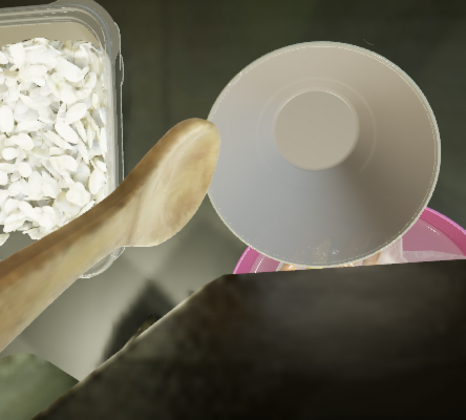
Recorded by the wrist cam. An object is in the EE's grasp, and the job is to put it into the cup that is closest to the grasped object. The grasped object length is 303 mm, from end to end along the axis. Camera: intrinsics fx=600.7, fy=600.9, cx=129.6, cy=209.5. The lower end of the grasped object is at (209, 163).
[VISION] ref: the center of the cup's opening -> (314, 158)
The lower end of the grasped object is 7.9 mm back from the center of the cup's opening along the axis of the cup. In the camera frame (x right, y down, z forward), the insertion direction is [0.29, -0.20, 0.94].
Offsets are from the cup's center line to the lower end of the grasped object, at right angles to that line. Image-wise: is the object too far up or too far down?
Too far down
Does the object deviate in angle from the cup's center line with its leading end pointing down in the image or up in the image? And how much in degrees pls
4.0° up
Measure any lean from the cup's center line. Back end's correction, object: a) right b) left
a
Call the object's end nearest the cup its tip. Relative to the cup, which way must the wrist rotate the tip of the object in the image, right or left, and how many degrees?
Left, 4.0 degrees
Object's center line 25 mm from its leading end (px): (195, 175)
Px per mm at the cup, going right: 2.4
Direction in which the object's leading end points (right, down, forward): [0.35, -0.26, 0.90]
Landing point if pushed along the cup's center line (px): (212, 161)
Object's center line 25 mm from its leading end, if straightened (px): (199, 171)
